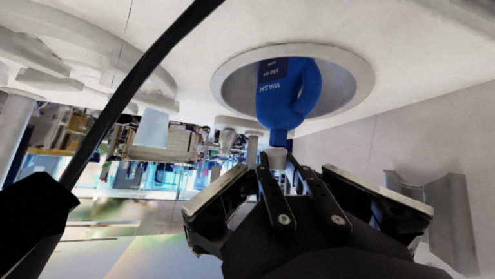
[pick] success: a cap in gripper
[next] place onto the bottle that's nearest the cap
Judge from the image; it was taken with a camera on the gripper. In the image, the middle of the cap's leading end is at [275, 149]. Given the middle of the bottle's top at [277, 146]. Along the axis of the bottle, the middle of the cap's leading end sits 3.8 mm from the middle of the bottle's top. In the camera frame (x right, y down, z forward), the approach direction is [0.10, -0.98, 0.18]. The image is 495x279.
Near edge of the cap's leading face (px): [275, 148]
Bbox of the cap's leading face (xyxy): [264, 148, 287, 151]
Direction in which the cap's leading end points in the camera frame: [0.03, -0.98, 0.19]
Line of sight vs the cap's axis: 83°
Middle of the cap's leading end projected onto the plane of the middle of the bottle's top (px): [275, 146]
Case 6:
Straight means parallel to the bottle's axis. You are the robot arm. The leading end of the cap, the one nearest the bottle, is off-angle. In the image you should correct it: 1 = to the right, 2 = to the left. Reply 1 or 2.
1
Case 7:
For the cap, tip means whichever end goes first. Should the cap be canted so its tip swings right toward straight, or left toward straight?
Right
